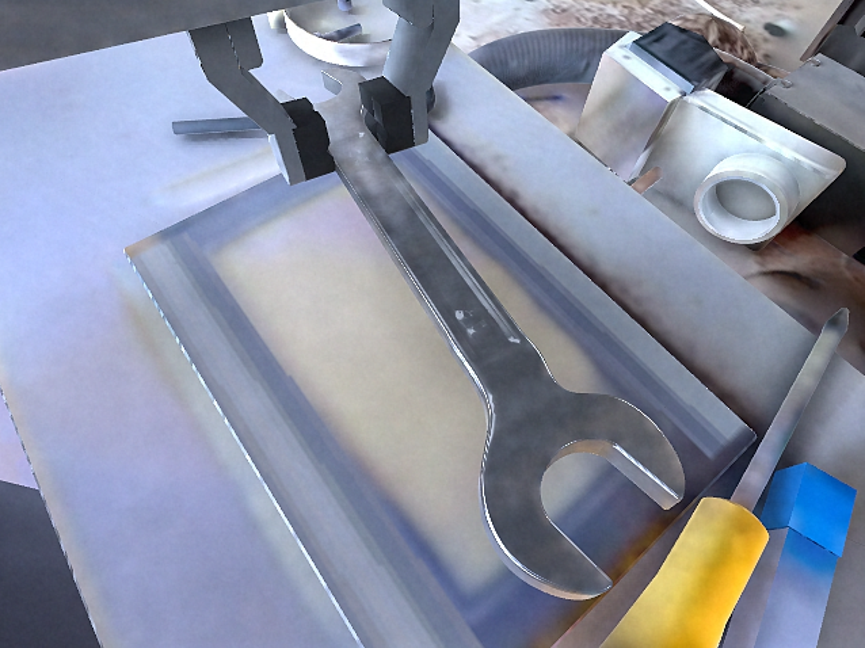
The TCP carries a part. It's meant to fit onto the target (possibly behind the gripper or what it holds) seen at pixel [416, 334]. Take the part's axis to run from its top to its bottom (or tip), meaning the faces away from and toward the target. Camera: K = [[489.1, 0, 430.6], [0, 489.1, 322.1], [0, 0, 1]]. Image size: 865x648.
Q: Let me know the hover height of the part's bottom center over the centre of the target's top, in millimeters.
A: 51.2 mm

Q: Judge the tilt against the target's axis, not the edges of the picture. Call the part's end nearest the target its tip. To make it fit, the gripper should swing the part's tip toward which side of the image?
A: Left

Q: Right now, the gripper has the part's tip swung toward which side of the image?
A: Right

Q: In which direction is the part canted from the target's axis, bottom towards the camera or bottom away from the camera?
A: Towards

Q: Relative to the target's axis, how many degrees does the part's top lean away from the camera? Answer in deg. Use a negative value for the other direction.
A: 8

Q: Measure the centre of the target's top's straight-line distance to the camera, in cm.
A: 17.8 cm

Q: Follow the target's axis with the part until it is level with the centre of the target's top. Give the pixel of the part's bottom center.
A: (411, 333)

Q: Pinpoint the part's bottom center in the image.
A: (410, 248)

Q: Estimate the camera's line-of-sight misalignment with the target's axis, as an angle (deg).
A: 27°

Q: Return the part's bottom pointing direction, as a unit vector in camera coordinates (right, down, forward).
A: [0.02, 0.58, 0.81]

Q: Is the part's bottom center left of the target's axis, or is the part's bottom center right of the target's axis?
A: Left

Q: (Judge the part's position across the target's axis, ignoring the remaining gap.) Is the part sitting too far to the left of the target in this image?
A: Yes

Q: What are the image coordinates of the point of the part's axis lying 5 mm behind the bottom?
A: (409, 234)
